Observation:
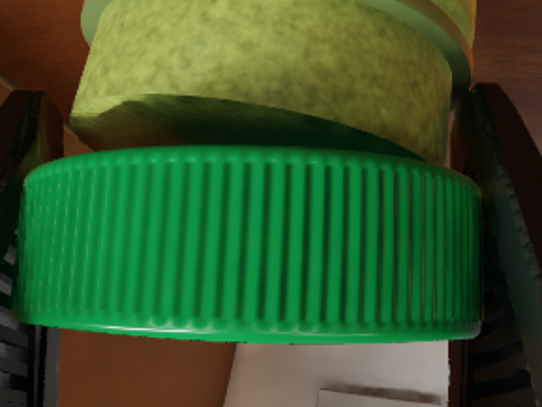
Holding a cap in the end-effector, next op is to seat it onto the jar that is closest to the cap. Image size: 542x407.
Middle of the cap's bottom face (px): [251, 208]
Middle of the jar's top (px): [251, 169]
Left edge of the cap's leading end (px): [30, 193]
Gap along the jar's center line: 7.0 mm
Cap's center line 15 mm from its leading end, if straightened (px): [230, 306]
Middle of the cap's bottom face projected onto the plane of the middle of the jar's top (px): [260, 164]

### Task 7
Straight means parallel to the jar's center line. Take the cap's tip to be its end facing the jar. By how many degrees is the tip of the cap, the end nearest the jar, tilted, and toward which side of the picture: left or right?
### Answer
9° to the left

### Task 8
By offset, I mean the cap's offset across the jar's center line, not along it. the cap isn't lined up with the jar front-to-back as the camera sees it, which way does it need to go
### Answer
back, away from the camera

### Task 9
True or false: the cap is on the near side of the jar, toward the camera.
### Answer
True
